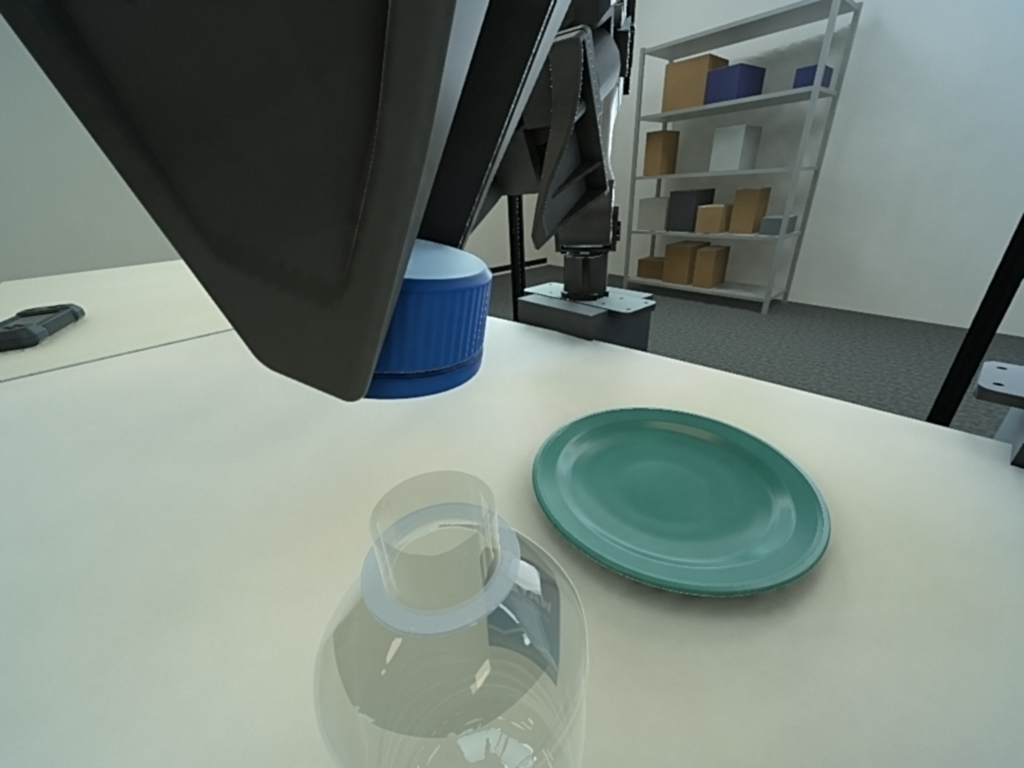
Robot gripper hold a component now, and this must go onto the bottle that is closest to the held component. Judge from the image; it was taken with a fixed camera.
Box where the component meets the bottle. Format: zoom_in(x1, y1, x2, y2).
zoom_in(220, 310, 670, 760)
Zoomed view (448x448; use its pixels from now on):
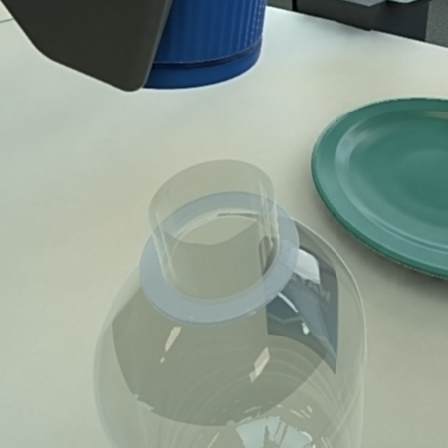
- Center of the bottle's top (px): [212, 198]
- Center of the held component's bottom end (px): [164, 40]
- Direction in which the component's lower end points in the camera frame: [-0.17, 0.88, 0.45]
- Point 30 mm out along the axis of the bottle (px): [187, 55]
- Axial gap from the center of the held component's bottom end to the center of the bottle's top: 32.7 mm
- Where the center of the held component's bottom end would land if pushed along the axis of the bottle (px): [196, 198]
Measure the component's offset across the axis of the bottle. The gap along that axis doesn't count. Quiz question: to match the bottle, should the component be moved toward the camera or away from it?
Toward it
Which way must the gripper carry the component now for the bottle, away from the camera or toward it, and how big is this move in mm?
Toward the camera, 1.2 mm.
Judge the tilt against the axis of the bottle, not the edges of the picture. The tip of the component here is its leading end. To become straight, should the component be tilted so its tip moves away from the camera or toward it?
It should be tilted so its tip moves toward the camera.
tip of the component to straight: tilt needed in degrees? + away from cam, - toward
-5°
